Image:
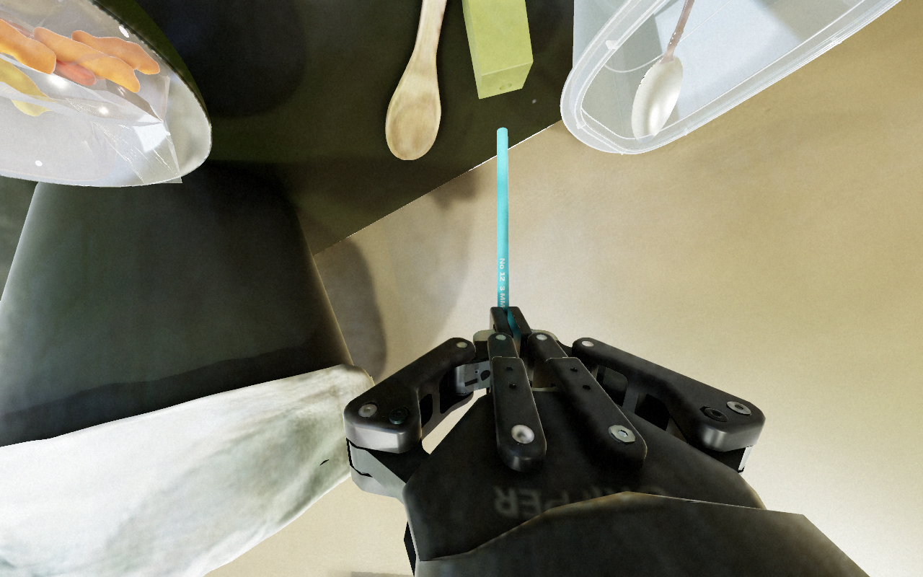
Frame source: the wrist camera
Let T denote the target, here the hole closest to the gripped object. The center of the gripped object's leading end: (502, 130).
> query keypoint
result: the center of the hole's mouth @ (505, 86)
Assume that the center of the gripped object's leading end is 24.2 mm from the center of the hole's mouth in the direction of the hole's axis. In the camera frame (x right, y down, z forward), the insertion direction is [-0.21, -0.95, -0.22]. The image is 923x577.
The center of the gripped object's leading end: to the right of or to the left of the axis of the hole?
Left
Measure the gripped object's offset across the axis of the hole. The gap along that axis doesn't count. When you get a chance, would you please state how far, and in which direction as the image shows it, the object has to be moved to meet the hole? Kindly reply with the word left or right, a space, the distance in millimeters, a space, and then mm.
right 6.7 mm
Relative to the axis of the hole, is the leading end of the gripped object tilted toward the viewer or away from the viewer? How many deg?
Away, 22.1°
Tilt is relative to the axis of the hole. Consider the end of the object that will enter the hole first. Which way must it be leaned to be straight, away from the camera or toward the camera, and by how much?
Toward the camera, 22.1°
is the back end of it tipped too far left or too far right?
left
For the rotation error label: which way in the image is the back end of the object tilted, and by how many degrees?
Left, 7.9°
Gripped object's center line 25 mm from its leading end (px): (502, 165)
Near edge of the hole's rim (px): (505, 84)
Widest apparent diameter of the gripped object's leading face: 11 px
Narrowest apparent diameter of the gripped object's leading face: 7 px
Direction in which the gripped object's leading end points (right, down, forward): [0.01, -0.99, 0.11]
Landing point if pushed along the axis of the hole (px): (495, 89)
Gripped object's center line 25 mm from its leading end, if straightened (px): (508, 169)
